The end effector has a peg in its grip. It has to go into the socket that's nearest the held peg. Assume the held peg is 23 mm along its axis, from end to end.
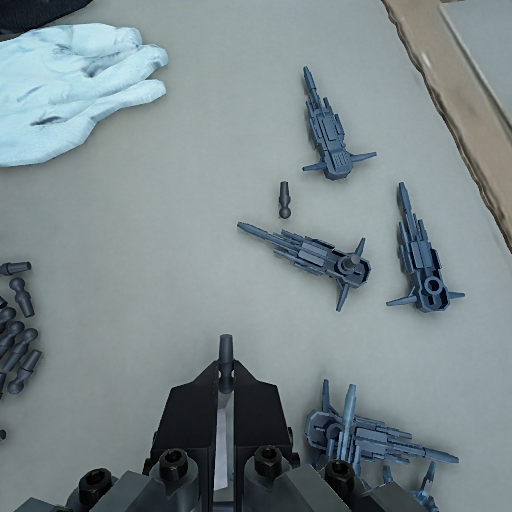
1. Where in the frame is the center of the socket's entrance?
[204, 397]

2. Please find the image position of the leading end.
[226, 393]

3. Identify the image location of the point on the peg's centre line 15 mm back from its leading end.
[226, 356]

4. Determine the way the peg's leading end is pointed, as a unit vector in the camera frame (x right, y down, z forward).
[-0.01, 0.99, 0.11]

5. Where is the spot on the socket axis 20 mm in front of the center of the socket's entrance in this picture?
[202, 349]

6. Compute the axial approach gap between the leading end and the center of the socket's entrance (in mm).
2.4

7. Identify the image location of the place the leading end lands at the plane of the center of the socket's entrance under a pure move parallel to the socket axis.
[226, 399]

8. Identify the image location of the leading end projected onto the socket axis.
[204, 391]

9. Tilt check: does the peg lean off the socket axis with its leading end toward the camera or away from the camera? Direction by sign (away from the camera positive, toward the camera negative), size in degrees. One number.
-2

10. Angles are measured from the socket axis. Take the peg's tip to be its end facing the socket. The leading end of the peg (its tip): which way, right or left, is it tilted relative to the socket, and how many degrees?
Left, 2°

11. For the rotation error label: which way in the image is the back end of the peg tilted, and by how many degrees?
Right, 2°

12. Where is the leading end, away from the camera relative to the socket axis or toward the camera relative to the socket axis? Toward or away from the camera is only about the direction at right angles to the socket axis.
toward

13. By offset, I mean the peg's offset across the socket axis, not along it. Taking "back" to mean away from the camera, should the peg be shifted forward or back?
back
